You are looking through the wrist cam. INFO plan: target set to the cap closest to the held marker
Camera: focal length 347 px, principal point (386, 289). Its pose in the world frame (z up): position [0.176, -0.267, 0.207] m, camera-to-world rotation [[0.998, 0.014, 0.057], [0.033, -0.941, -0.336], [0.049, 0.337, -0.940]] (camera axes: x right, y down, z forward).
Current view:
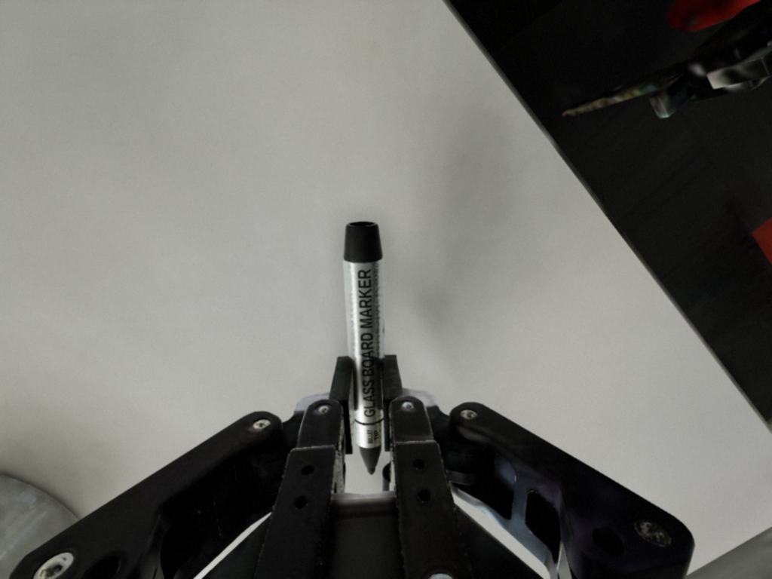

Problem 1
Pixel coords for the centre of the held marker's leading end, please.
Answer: (371, 474)
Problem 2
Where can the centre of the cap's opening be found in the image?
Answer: (396, 472)
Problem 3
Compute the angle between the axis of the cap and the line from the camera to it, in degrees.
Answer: 45°
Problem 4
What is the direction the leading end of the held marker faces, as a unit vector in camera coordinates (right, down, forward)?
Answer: [0.01, 0.94, 0.35]
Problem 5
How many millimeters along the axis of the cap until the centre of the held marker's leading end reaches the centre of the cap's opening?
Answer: 17.7 mm
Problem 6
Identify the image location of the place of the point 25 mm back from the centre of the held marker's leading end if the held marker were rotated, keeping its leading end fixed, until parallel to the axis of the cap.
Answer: (369, 431)
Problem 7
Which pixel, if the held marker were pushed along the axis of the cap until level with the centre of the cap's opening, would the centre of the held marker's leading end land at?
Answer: (372, 502)
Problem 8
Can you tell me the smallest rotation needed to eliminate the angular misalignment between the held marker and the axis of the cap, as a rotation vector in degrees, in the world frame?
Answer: [-3, 0, 1]
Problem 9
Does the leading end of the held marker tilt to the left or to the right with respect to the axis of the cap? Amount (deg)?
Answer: Left, 1°
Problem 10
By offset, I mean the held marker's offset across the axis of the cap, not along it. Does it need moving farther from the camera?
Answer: Yes.
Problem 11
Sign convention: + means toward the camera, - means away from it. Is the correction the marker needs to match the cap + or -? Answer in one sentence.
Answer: The correction is -.
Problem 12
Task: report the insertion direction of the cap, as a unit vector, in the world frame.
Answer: [0.06, -1.00, 0.04]
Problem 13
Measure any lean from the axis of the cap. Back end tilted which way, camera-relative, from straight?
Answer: Toward the camera.
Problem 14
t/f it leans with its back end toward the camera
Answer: true
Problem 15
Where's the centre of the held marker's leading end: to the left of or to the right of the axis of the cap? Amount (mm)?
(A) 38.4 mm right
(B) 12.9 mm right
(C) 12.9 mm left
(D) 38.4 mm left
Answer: C
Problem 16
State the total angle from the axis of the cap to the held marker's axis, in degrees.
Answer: 3°
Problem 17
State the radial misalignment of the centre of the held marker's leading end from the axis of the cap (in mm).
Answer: 22.3 mm
